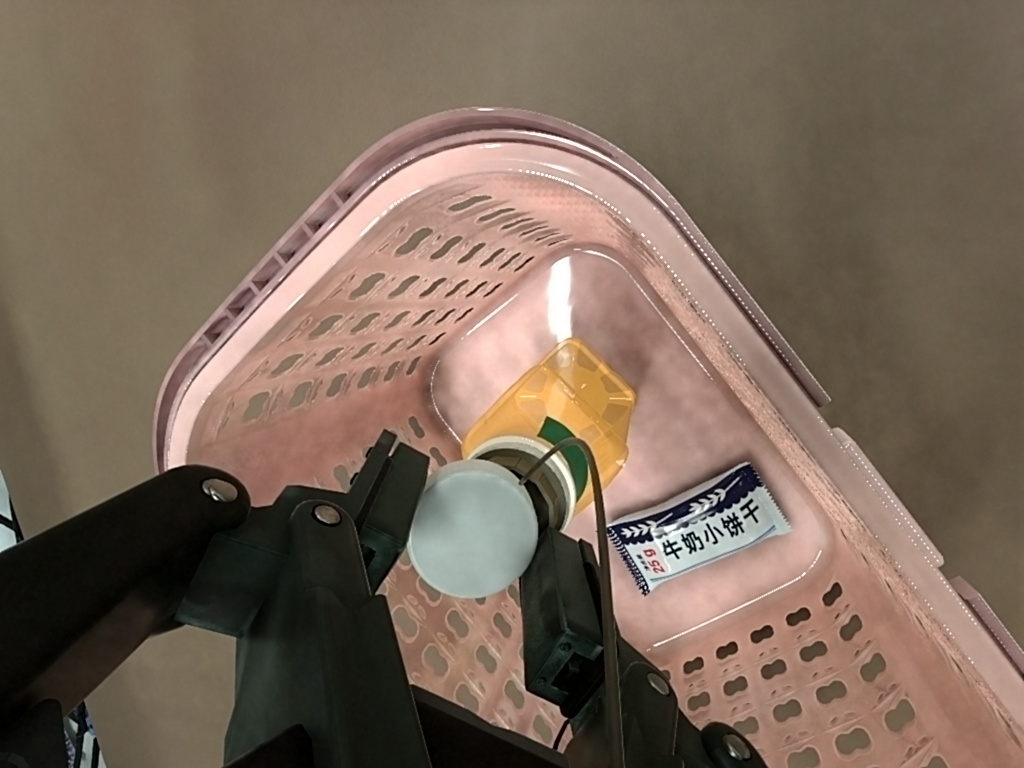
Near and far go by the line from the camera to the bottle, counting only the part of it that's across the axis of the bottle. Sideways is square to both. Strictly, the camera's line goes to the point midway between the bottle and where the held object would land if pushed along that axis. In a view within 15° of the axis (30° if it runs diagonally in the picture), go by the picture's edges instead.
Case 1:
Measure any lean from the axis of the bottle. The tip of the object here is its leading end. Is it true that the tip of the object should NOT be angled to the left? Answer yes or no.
yes
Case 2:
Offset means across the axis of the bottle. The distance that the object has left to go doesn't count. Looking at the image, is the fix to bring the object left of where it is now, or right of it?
The fix is to bring it right.
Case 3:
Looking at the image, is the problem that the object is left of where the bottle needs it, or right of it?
It's left of it.
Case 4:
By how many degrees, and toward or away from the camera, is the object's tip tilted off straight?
18.4 degrees, away from the camera.
